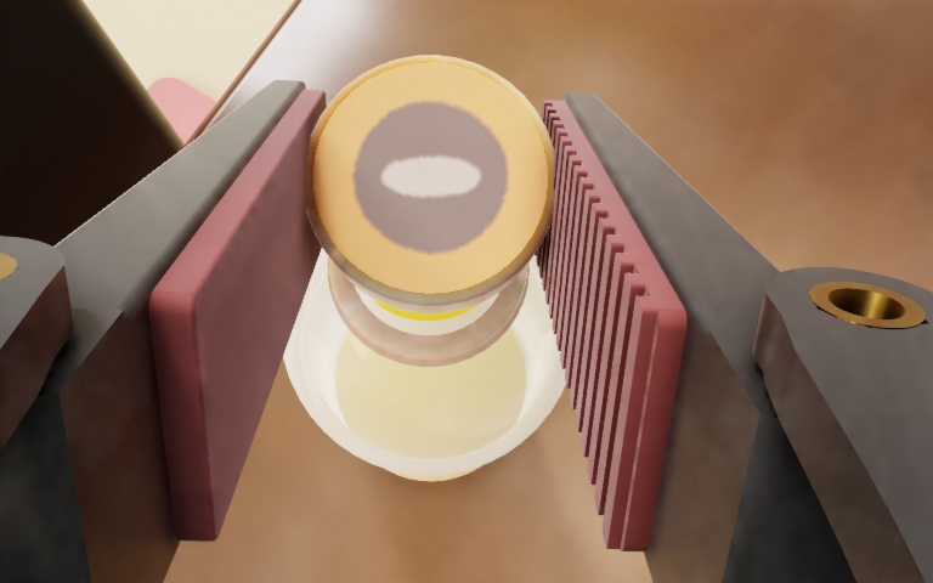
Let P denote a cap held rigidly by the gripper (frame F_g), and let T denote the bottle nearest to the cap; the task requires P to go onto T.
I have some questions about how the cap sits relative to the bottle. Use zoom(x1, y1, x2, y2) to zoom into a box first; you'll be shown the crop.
zoom(230, 0, 720, 490)
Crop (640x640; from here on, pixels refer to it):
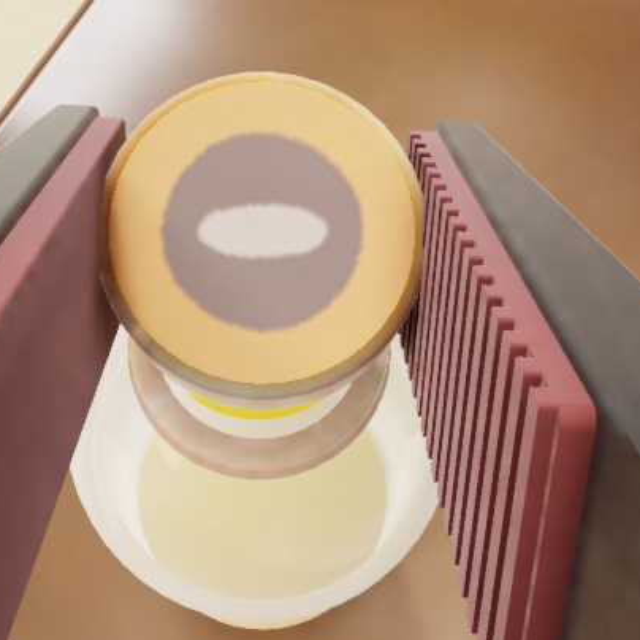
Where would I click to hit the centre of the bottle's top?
[259, 337]
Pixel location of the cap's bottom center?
[263, 259]
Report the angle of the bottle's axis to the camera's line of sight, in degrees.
16 degrees
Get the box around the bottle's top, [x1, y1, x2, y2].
[130, 216, 387, 465]
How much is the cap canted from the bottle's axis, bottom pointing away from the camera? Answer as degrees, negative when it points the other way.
9
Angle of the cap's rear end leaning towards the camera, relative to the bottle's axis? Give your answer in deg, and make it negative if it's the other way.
9
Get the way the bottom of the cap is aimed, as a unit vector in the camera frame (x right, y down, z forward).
[-0.04, 0.09, 1.00]
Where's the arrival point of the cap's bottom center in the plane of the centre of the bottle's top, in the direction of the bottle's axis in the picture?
[263, 323]
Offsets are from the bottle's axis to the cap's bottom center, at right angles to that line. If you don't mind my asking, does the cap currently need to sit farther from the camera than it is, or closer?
closer
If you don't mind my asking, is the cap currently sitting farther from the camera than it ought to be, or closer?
farther
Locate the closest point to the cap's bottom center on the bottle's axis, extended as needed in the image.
[259, 275]
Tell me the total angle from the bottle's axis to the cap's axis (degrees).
9 degrees
